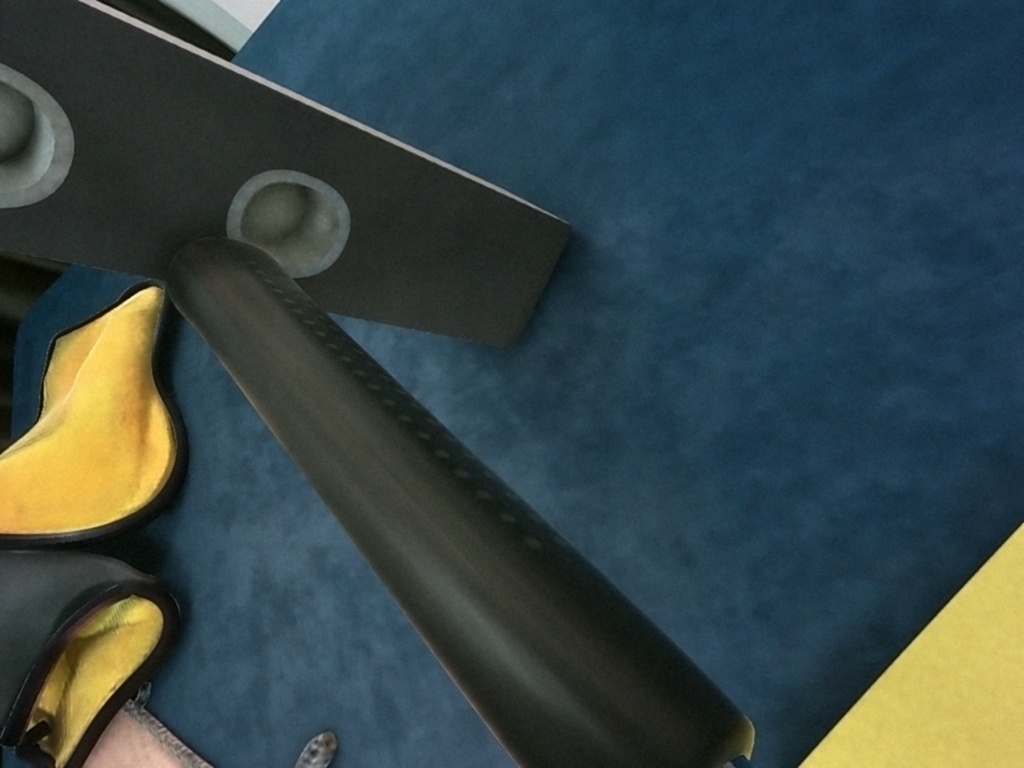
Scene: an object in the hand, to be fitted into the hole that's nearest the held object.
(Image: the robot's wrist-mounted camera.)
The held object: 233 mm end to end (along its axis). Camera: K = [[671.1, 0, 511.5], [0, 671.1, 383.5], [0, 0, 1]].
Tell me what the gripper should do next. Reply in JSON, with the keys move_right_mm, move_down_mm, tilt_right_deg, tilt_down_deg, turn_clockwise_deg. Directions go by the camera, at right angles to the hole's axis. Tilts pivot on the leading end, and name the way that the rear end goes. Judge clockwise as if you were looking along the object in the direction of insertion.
{"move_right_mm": 20.4, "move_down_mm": -2.2, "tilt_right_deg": 2, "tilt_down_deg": 3, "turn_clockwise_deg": 0}
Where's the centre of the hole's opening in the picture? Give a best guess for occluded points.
(292, 226)
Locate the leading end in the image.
(223, 278)
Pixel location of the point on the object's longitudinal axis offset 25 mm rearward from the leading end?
(265, 326)
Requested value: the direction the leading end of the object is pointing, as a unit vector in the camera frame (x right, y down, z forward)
[-0.60, -0.46, 0.65]
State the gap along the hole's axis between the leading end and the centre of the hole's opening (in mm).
8.9
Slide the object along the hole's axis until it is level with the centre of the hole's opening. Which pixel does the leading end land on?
(208, 262)
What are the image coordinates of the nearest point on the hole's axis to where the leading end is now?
(309, 240)
